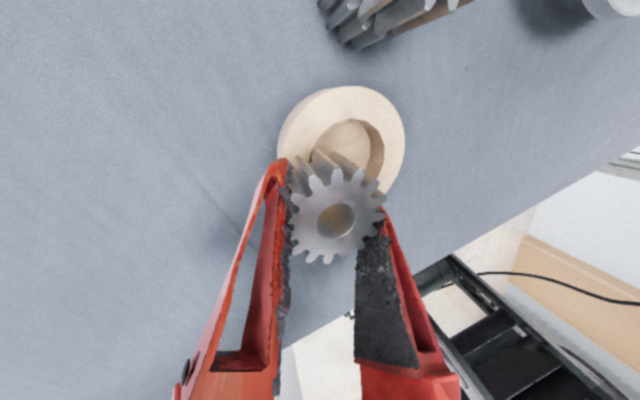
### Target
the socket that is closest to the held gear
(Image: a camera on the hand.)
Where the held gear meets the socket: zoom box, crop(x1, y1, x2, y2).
crop(160, 60, 400, 300)
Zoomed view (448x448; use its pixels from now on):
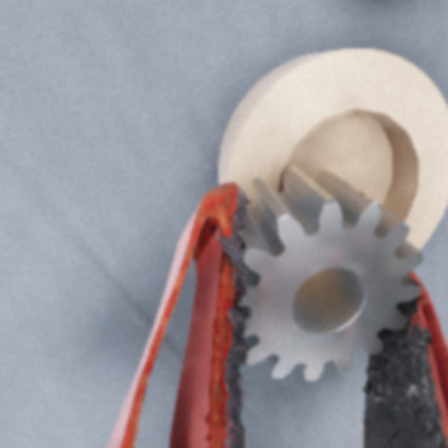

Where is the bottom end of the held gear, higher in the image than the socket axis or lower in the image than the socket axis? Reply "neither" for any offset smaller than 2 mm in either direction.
Lower

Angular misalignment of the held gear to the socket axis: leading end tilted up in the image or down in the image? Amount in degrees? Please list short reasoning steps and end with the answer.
Leading end at (295, 248)
20 mm back along its center line: (321, 288)
If it were straight, that would be at (323, 288)
The difference has a component of 0.2 px down in the image
At about 4.02 px/mm, that's 0.2 / 4.02 = 0.0 mm
Its tail end leans asin(0.0 / 20) = 0° that way
Answer: 0°
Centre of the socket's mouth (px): (352, 192)
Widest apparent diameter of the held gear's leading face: 164 px
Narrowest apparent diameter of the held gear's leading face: 143 px
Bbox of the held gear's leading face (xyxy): [211, 166, 369, 315]
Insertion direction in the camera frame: [-0.30, -0.45, 0.84]
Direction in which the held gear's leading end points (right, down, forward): [-0.28, -0.46, 0.84]
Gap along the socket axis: 12.3 mm
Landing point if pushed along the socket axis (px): (282, 230)
